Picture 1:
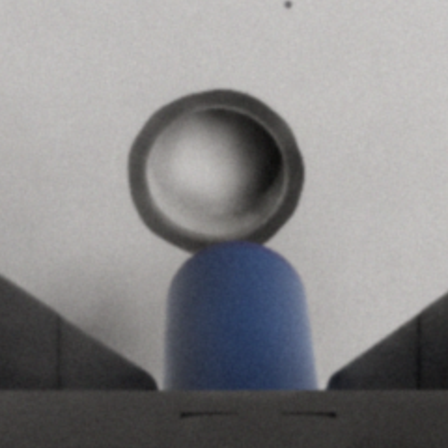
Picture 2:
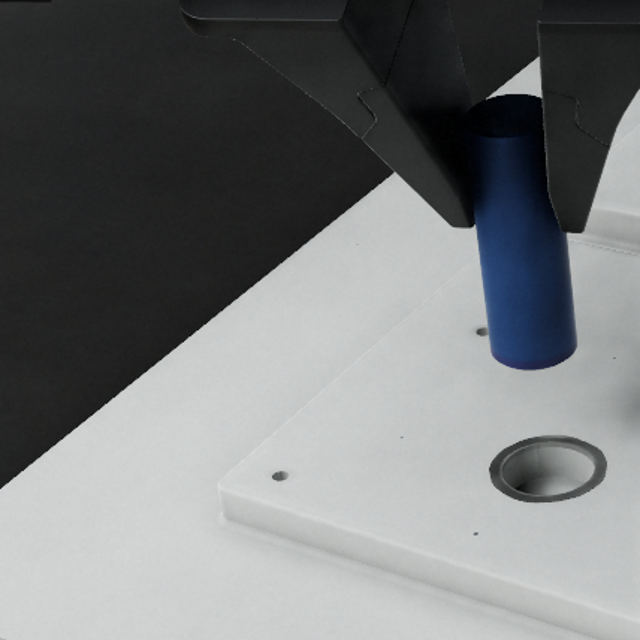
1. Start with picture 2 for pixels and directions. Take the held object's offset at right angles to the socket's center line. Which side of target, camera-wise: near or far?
Far.
